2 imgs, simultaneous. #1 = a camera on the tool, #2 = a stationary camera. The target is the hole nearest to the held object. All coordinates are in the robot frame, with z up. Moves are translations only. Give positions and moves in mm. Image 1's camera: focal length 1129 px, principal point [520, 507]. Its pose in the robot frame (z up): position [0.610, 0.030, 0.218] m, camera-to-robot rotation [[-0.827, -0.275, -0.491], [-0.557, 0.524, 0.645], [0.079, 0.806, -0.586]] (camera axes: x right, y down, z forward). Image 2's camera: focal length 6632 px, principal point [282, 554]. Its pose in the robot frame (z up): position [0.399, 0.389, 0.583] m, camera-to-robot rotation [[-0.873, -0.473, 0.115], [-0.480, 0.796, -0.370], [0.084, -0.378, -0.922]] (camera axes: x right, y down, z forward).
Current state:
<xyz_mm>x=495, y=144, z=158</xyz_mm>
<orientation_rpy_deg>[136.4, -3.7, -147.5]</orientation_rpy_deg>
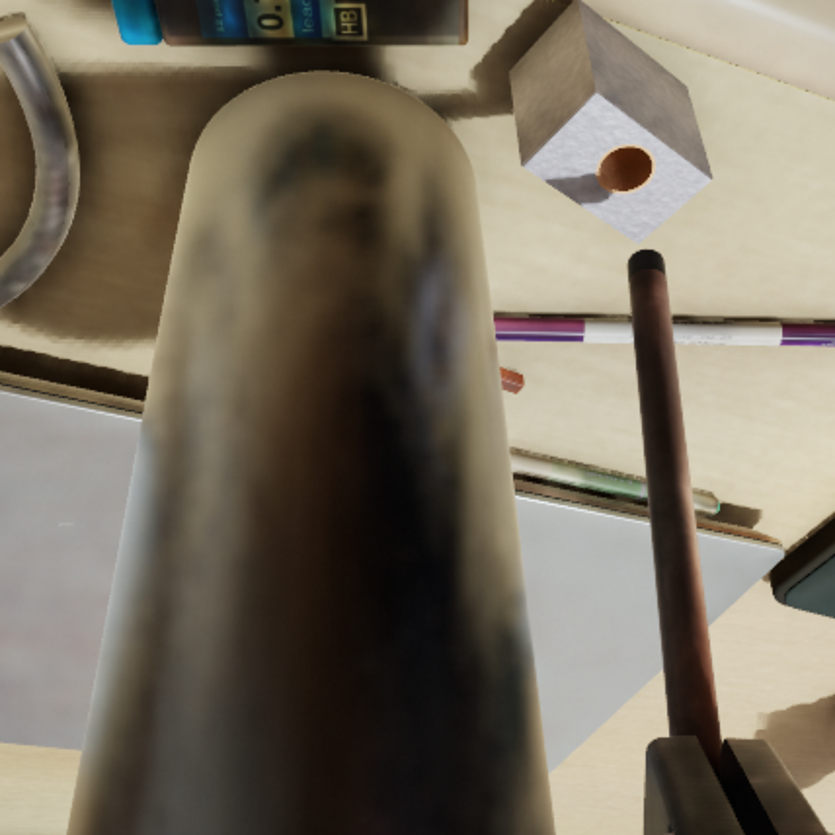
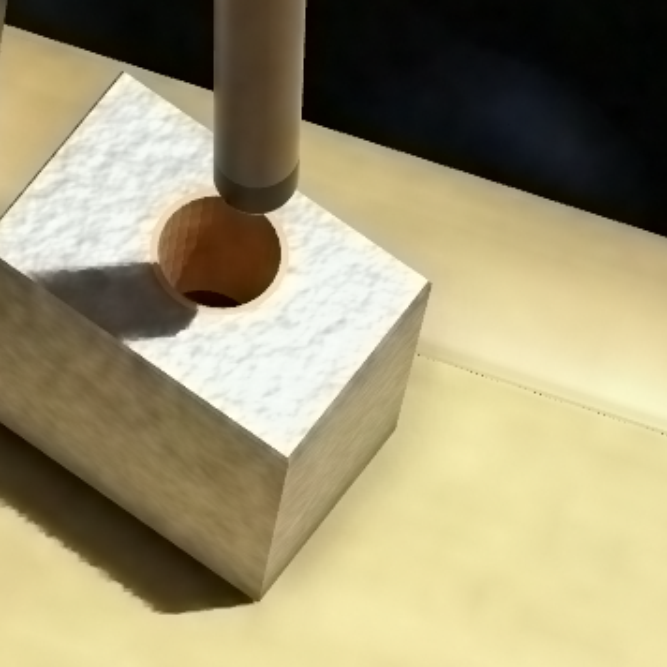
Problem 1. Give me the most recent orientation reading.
[136.4, -3.7, -147.5]

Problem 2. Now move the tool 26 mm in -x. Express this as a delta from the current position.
x=-26, y=0, z=0

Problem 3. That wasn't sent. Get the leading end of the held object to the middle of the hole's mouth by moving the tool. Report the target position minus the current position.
x=3, y=-3, z=-25
